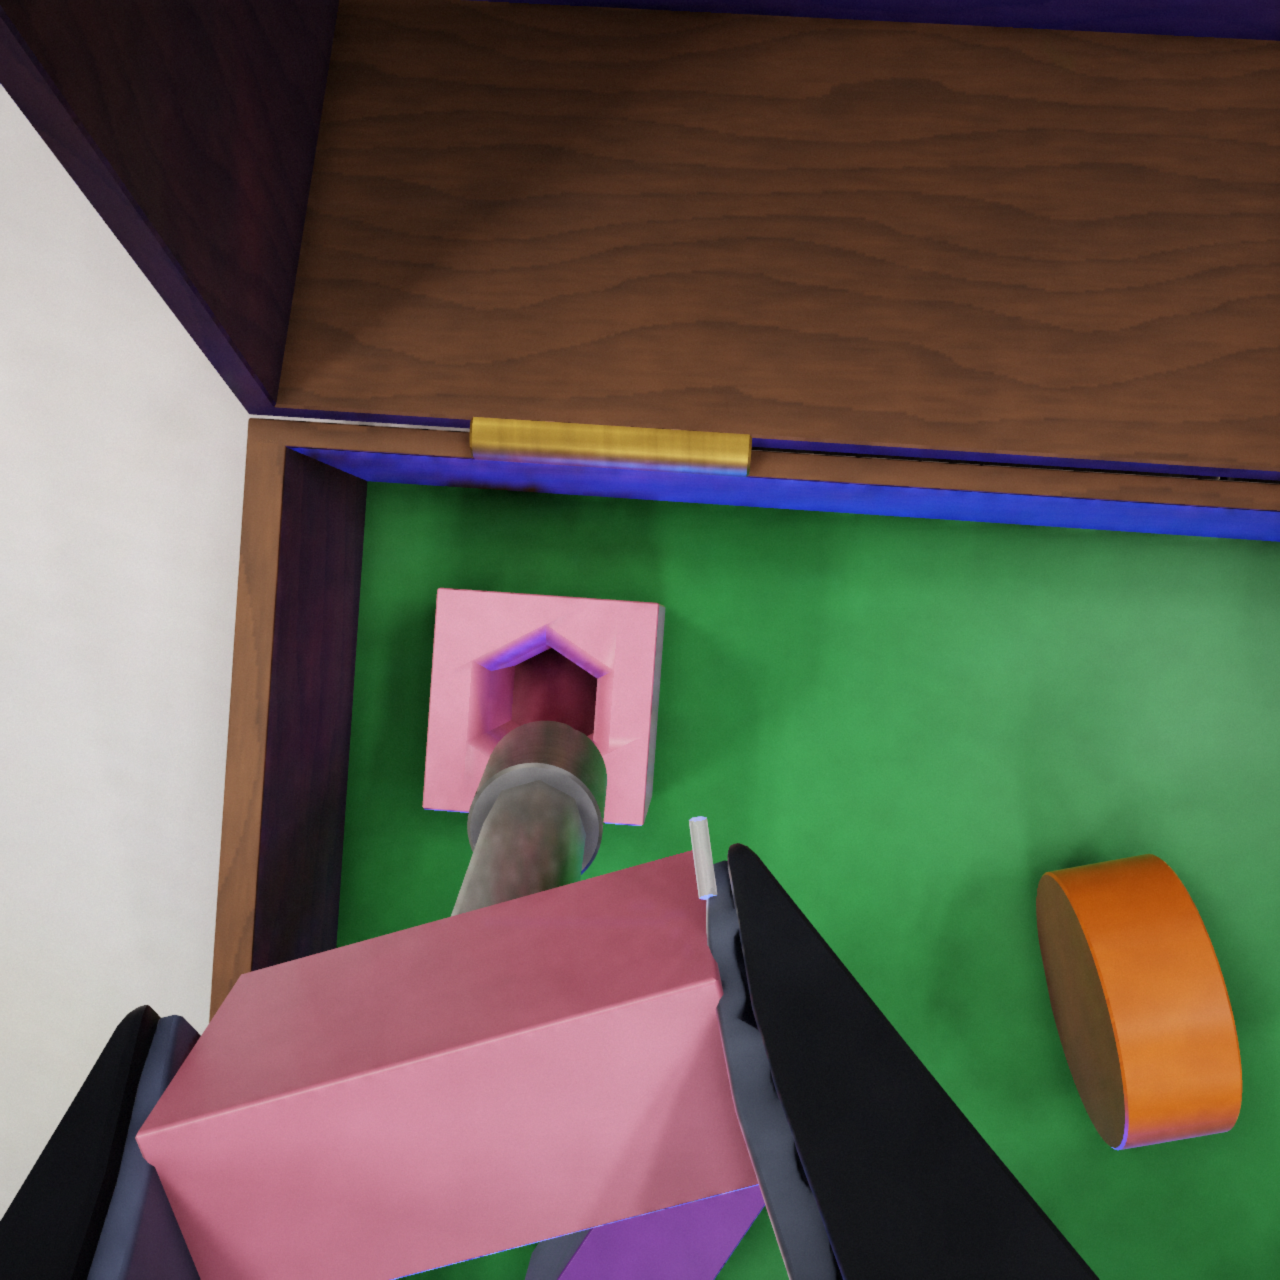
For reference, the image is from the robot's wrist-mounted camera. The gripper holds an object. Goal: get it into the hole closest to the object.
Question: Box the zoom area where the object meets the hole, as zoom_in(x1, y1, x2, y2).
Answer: zoom_in(390, 500, 810, 920)
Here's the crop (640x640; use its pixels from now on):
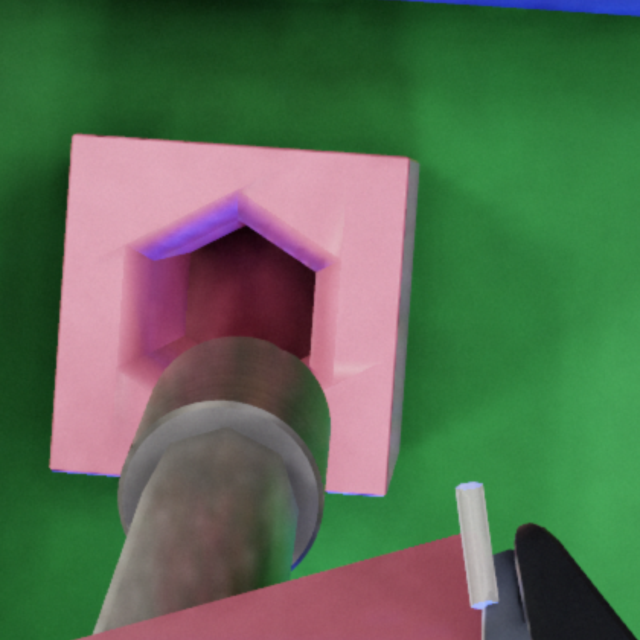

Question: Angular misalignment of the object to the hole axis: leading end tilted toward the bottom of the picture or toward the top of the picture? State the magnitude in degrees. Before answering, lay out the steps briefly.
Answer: Leading end at (238, 424)
30 mm back along its center line: (193, 615)
If it were straight, that would be at (165, 497)
The difference has a component of 120.7 px toward the bottom of the picture
At about 21.09 px/mm, that's 120.7 / 21.09 = 5.7 mm
Its tail end leans asin(5.7 / 30) = 11° that way, so its leading end points toward the top of the picture
=> up, 11°

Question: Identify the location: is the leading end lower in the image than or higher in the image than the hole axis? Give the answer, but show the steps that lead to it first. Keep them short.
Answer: Leading end at (238, 424), hole at (228, 315)
Gap along the axis ≈ 30.3 mm
Pushed straight in, it lands at (284, 378)
Its miss has a component of 62.7 px toward the bottom of the picture
Scale that way ≈ 13.1 px/mm
Offset = 62.7 / 13.1 = 4.8 mm
=> lower

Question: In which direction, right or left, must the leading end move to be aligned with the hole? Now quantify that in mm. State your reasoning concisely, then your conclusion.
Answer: Leading end at (238, 424), hole at (228, 315)
Gap along the axis ≈ 30.3 mm
Pushed straight in, it lands at (284, 378)
Its miss has a component of 55.9 px right
Scale that way ≈ 13.07 px/mm
Offset = 55.9 / 13.07 = 4.3 mm
=> left, 4.3 mm

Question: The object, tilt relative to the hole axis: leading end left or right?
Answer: left
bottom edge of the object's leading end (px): (240, 512)
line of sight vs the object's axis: 18°
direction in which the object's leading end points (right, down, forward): [0.00, -0.20, 0.98]
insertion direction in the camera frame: [0.05, -0.01, 1.00]
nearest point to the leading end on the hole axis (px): (169, 346)
